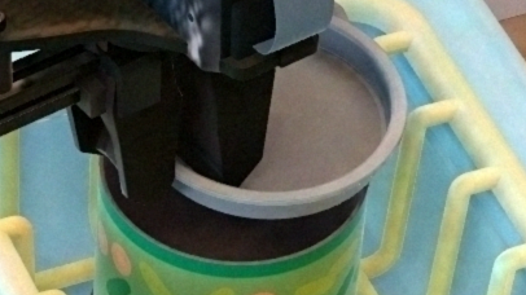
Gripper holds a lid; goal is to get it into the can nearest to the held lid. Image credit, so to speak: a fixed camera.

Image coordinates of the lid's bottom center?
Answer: [264, 128]

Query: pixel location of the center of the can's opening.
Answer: [234, 166]

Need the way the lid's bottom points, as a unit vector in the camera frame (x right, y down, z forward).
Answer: [-0.09, 0.66, 0.74]

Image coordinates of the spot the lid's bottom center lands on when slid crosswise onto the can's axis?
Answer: [235, 151]

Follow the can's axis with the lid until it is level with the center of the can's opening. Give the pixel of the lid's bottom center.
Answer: [263, 144]

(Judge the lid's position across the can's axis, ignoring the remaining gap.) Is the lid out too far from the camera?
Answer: Yes

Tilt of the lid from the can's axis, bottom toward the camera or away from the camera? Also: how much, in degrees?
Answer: Away, 1°

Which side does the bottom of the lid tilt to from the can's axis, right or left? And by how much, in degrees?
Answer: 0°

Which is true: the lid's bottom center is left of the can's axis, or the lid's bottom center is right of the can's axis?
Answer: Right
